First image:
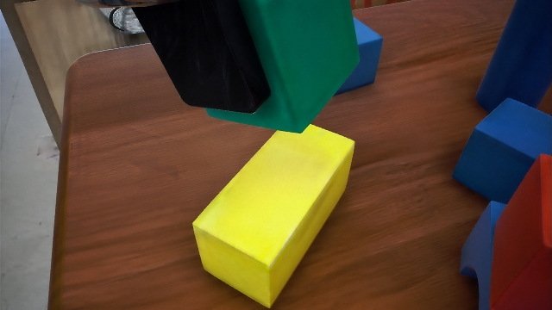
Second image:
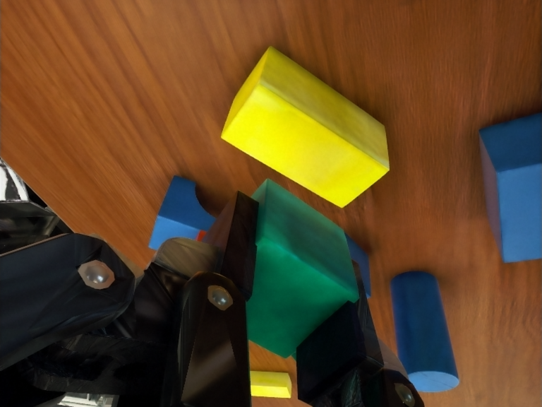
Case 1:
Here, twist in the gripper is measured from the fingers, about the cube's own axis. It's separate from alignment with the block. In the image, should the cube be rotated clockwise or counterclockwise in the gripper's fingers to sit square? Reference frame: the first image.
counterclockwise
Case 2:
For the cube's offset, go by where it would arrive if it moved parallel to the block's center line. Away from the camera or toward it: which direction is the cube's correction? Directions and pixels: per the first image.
Away from the camera.
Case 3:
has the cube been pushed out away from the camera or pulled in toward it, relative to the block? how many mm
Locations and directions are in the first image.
pulled in toward the camera, 6.6 mm
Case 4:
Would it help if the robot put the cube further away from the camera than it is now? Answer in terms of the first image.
Yes
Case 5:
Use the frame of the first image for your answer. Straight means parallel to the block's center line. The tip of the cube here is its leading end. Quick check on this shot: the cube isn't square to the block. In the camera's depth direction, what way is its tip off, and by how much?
Toward the camera, 4°
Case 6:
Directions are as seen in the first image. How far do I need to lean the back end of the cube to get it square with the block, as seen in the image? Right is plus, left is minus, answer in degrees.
17°
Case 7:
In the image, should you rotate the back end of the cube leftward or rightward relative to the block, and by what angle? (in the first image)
Rightward, 17°
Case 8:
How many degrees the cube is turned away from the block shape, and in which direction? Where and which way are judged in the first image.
3° clockwise
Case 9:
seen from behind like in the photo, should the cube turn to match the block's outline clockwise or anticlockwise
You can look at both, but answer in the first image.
anticlockwise
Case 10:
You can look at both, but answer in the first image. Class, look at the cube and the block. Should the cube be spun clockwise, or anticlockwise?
anticlockwise
